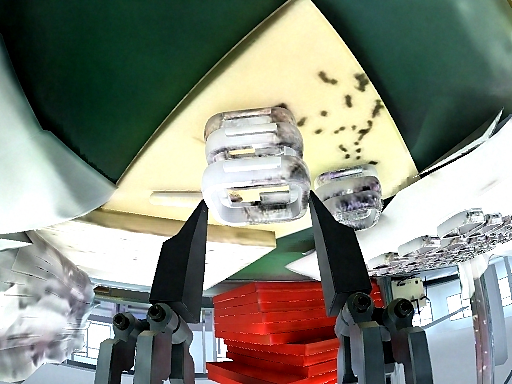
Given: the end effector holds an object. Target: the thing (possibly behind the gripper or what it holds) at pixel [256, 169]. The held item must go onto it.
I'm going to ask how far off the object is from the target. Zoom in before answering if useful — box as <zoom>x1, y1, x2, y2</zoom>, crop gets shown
<zoom>150, 90, 330, 270</zoom>
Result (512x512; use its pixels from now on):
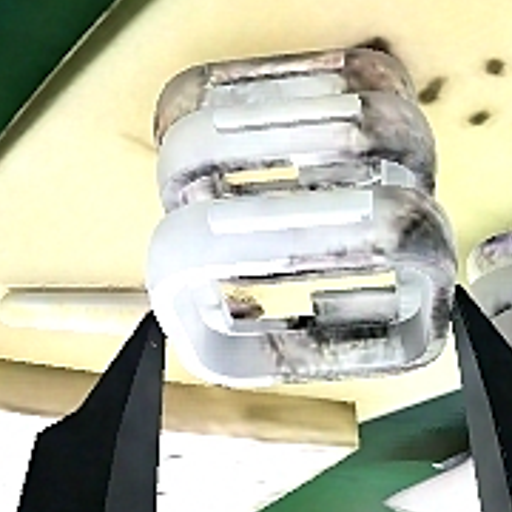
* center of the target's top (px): (302, 225)
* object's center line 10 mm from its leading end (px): (307, 321)
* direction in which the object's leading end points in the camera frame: [-0.03, -0.84, 0.54]
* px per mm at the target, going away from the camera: 3.1
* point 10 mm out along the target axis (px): (305, 272)
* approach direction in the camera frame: [-0.04, -0.87, 0.49]
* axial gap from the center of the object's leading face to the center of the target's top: 10.2 mm
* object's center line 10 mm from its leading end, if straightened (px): (308, 322)
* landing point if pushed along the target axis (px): (302, 222)
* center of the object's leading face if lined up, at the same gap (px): (305, 273)
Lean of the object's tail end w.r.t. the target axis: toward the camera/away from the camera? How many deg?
toward, 3.3 degrees
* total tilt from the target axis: 3.5 degrees
